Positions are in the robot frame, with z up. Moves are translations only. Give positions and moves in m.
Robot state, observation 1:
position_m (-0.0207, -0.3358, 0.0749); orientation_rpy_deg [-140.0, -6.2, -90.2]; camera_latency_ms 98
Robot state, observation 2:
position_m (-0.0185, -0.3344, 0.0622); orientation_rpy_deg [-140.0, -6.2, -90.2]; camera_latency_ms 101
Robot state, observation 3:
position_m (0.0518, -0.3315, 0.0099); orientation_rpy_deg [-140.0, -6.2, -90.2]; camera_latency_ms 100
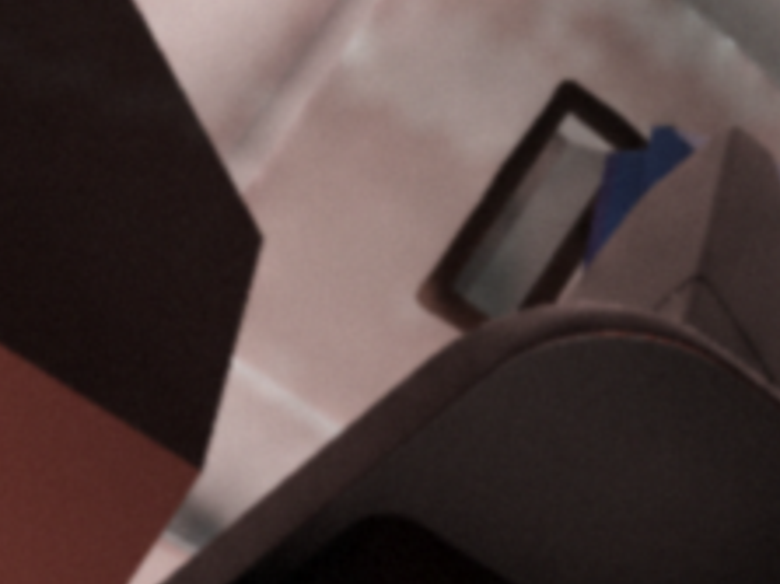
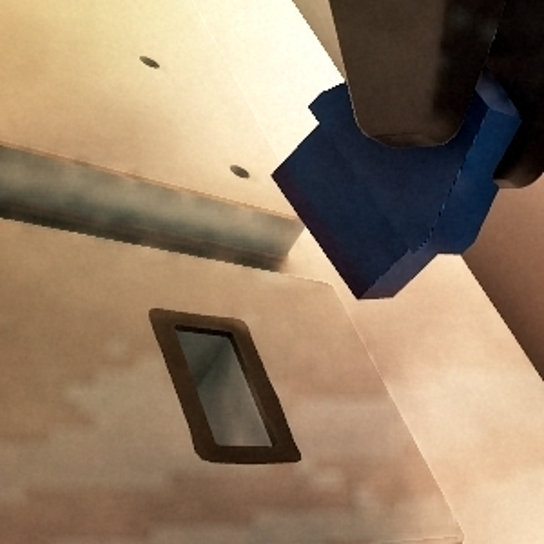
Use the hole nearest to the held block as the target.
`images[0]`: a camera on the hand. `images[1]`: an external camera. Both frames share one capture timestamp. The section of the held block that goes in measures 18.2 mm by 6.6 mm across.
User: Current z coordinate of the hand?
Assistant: 0.0099 m

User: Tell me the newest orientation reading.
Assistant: [-140.0, -6.2, -90.2]
